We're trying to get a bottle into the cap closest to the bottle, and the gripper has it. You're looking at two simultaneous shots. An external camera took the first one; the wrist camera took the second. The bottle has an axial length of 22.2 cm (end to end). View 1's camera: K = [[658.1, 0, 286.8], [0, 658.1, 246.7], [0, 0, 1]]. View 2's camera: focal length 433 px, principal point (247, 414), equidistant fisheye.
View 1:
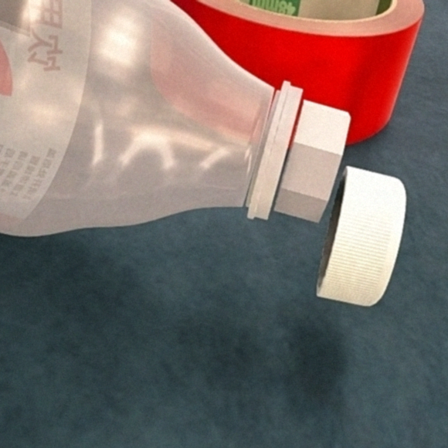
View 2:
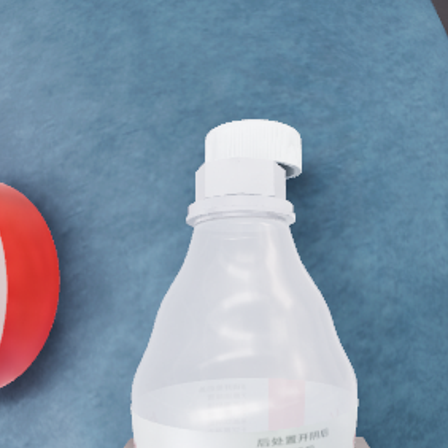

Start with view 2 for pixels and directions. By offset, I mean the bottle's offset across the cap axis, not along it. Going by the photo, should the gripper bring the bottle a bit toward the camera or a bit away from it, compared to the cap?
A bit away from the camera, 15.0 mm.

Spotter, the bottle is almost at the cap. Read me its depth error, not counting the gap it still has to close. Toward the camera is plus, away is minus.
+15.0 mm

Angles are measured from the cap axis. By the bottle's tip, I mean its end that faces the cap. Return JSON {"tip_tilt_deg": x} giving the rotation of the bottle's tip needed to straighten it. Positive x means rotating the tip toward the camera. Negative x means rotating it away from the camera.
{"tip_tilt_deg": 3}

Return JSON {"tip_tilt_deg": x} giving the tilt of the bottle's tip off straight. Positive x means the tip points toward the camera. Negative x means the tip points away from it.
{"tip_tilt_deg": -3}

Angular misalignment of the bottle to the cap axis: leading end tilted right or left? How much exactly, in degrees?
0°

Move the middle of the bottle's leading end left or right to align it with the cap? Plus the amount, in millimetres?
4.2 mm right
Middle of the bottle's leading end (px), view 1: (333, 167)
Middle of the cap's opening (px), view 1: (331, 231)
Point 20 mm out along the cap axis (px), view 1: (249, 213)
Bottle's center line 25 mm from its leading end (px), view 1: (228, 138)
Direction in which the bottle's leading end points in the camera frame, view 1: [0.96, 0.26, 0.05]
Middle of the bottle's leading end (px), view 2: (240, 170)
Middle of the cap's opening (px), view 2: (253, 172)
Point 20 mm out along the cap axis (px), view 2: (254, 229)
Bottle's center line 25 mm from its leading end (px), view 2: (241, 250)
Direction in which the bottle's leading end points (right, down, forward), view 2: [-0.02, -0.97, -0.26]
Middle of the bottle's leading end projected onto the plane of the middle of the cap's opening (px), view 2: (239, 160)
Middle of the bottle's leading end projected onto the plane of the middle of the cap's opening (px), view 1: (347, 170)

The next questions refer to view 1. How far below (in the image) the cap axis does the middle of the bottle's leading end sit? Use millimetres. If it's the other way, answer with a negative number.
-14.7

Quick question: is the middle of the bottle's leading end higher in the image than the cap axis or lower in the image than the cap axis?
Higher

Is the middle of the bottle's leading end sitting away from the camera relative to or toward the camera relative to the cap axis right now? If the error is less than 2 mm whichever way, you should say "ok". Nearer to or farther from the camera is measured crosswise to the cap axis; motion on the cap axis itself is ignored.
Toward

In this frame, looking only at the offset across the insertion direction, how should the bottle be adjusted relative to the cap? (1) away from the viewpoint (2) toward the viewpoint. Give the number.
1
